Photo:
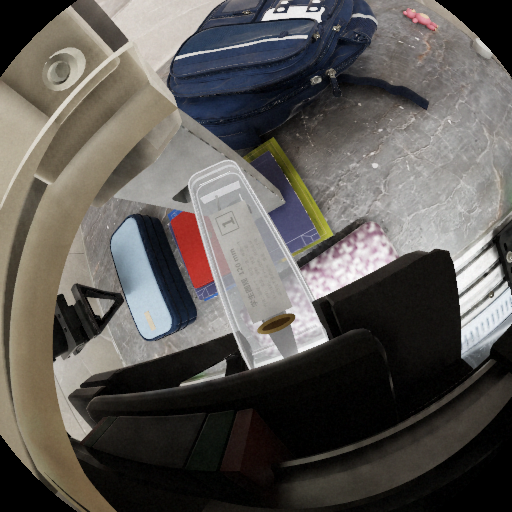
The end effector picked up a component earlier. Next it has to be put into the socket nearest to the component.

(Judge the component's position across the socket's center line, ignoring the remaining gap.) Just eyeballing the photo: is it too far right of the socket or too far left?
It's too far right.

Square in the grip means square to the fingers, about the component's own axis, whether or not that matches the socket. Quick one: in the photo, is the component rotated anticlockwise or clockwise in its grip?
It's rotated clockwise in its grip.

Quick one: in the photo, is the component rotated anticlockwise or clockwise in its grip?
It's rotated clockwise in its grip.

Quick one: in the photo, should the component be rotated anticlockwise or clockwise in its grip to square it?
It should be rotated anticlockwise in its grip.

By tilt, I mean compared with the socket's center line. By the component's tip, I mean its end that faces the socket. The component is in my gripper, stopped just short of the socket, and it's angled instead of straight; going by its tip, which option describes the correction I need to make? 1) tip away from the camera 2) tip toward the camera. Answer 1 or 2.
2

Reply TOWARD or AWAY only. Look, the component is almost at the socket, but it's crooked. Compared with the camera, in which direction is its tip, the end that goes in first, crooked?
AWAY

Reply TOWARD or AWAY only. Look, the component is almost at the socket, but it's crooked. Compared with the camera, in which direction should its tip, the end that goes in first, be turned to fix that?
TOWARD

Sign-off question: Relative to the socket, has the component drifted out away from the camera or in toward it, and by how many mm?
In toward the camera, 13 mm

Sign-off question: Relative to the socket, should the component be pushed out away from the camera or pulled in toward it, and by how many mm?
Out away from the camera, 13 mm

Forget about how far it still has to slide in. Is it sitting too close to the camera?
Yes

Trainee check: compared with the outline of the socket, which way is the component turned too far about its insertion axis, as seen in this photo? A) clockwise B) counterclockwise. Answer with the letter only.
A

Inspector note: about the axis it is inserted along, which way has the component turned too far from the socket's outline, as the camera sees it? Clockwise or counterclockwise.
clockwise
